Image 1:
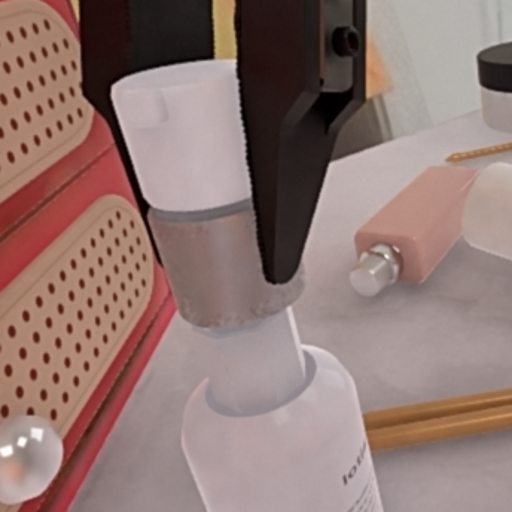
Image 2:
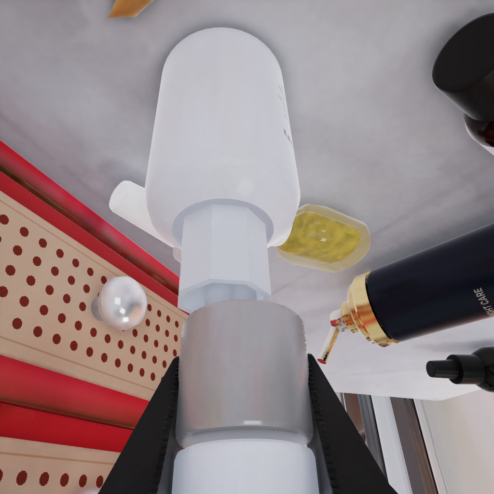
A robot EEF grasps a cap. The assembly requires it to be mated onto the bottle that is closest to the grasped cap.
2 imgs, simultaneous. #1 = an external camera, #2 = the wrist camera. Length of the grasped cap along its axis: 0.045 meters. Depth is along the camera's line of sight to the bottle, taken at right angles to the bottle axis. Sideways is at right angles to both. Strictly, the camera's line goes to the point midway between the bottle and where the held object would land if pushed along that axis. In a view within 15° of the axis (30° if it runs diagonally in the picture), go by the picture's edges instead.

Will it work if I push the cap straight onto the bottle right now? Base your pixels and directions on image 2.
Not yet. Swing the cap's back end 2.3 deg farther from the camera, pivoting on its leading end. Shift the cap 4.0 mm left and 1.5 mm closer to the camera. Then guide it straight on.
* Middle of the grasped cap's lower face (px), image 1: (245, 296)
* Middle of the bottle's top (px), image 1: (240, 309)
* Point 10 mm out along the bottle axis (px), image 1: (228, 268)
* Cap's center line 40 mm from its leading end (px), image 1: (191, 99)
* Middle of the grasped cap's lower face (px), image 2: (243, 326)
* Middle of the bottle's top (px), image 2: (223, 301)
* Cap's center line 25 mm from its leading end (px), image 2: (245, 463)
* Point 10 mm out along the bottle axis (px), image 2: (223, 348)
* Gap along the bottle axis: 4.9 mm
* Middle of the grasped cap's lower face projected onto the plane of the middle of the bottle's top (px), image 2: (242, 304)
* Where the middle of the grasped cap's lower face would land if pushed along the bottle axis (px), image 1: (251, 316)

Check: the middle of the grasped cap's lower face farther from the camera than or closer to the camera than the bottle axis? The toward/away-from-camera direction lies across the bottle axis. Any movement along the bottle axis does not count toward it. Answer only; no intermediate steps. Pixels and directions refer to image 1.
Closer
